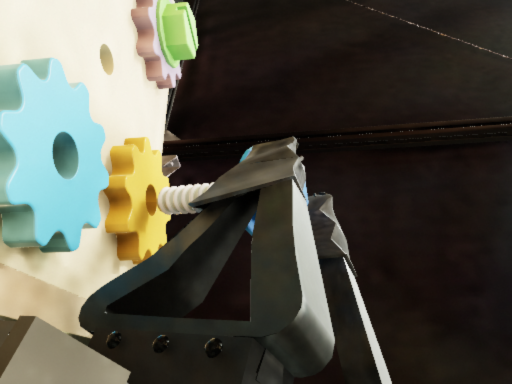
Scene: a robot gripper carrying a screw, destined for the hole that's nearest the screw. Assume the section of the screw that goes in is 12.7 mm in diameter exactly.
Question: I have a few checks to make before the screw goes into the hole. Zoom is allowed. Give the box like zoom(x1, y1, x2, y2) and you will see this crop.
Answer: zoom(110, 140, 210, 240)
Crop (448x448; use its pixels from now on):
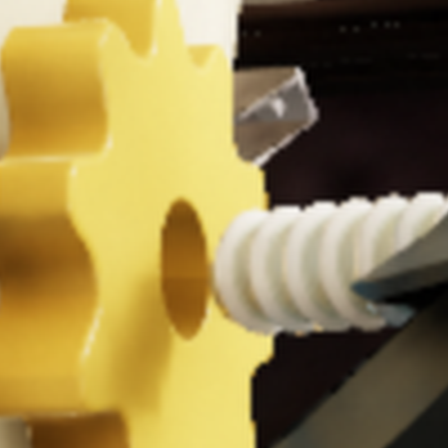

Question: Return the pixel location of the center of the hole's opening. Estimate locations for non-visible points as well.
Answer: (186, 269)

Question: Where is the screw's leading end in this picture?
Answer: (244, 267)

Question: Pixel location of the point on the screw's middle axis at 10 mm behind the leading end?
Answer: (328, 260)

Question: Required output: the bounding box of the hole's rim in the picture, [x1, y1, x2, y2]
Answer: [160, 199, 210, 340]

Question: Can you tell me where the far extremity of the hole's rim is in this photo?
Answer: (210, 267)

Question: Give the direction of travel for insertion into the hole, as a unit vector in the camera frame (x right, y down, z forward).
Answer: [-0.99, 0.06, 0.12]

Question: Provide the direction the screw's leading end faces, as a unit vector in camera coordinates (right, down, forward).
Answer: [-0.86, 0.07, 0.50]

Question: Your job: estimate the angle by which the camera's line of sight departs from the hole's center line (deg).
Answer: 69.8 degrees

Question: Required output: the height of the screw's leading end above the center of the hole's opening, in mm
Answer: 7.1 mm

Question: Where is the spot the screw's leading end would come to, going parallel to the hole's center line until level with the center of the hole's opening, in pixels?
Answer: (171, 271)

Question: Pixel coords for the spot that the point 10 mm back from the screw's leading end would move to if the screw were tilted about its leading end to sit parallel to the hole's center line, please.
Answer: (349, 261)

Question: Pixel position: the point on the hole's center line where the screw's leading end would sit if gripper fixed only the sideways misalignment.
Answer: (257, 265)

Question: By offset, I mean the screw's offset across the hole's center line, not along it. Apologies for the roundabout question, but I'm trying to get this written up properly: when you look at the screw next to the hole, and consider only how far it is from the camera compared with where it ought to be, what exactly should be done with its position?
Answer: Move it farther from the camera

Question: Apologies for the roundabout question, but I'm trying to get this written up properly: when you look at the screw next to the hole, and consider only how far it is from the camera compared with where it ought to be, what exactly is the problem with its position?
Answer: It's too close to the camera

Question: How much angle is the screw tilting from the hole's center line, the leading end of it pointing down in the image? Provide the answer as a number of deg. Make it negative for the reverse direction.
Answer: 0.8

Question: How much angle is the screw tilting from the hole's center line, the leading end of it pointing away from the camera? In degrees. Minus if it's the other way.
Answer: 23.5
